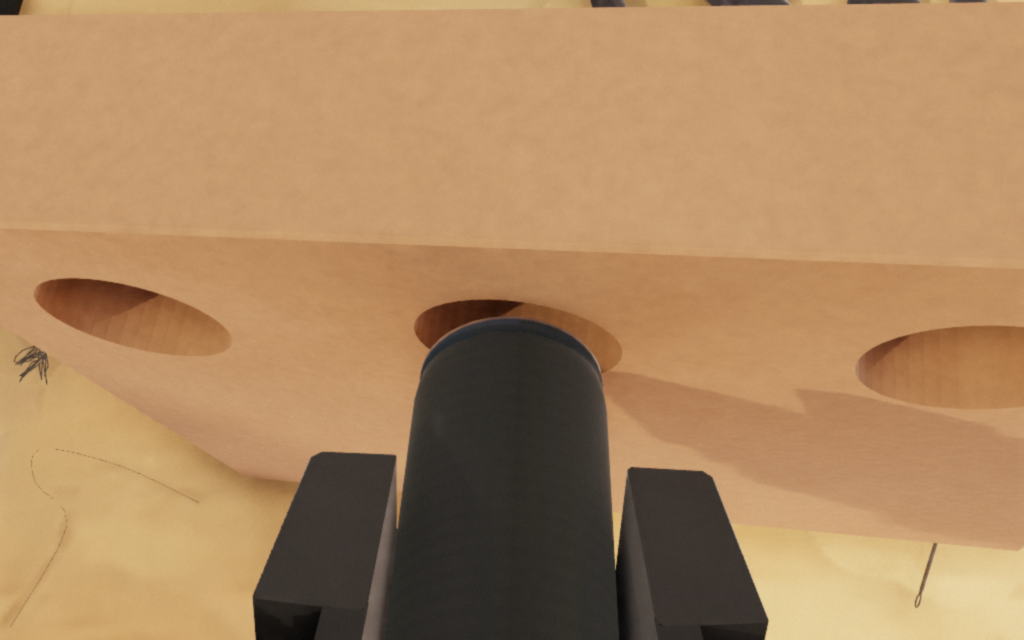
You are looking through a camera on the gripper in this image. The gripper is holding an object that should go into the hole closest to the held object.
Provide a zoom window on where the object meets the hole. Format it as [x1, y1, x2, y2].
[210, 110, 740, 640]
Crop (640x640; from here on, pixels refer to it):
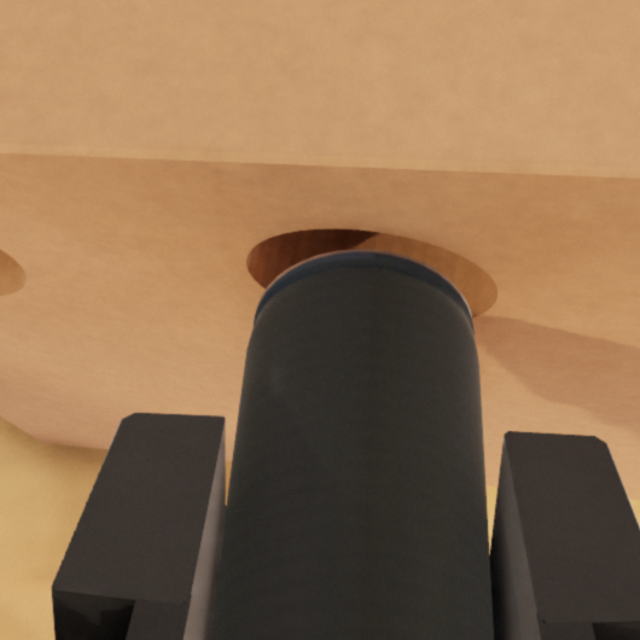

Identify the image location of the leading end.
[363, 326]

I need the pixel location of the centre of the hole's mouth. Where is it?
[371, 282]

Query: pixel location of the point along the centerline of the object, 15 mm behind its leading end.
[358, 465]

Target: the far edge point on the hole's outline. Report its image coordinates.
[365, 323]

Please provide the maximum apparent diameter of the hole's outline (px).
254 px

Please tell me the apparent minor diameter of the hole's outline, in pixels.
92 px

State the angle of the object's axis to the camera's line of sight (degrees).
48°

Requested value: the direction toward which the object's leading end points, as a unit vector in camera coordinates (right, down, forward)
[0.03, -0.70, 0.72]

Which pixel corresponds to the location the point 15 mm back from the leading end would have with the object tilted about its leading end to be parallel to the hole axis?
[339, 493]

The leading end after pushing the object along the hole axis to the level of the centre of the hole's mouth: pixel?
[371, 274]

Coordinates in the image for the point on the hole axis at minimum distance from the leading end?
[364, 333]

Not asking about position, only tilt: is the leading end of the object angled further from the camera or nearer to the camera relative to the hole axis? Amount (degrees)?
further, 24°

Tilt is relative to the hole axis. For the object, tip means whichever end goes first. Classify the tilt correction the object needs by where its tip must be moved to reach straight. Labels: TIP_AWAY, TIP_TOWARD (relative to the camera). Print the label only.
TIP_TOWARD

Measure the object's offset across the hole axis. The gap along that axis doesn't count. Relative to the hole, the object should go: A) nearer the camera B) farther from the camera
B

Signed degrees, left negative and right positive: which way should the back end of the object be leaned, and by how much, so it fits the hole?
-4°

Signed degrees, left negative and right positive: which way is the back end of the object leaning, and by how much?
+4°

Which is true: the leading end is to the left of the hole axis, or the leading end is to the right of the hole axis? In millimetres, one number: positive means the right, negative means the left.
-0.1

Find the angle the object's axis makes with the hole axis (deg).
24°
